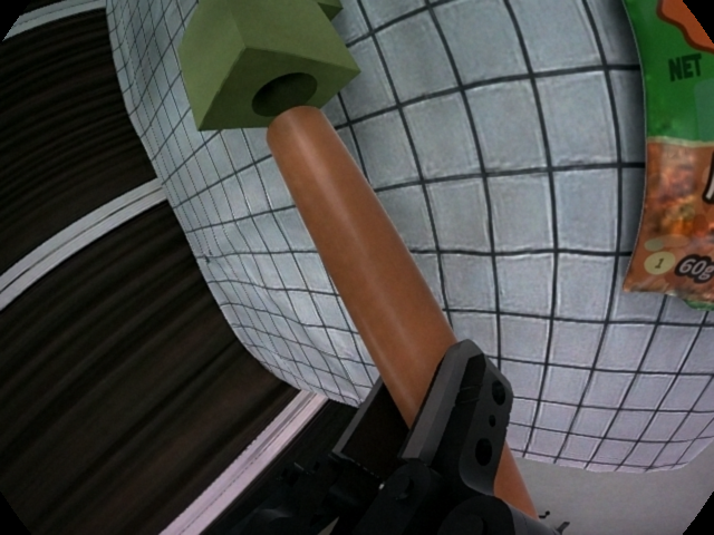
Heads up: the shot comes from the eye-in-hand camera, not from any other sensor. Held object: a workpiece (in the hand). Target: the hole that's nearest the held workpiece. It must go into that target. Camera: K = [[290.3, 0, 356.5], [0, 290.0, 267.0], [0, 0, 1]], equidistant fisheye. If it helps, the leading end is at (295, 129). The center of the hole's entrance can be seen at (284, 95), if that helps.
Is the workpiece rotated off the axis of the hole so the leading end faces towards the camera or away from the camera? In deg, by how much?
16° away
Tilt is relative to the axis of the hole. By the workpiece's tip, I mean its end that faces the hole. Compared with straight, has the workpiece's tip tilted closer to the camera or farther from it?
Farther from the camera.
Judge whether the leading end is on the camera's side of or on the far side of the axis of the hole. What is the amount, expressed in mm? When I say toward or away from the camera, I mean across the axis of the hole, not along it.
0 mm
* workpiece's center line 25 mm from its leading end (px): (319, 173)
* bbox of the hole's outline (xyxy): [251, 72, 317, 116]
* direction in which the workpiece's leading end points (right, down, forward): [-0.45, -0.87, 0.22]
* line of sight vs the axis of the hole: 56°
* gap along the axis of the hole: 18 mm
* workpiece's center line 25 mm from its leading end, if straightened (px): (319, 181)
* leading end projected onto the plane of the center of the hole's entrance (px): (281, 97)
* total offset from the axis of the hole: 2 mm
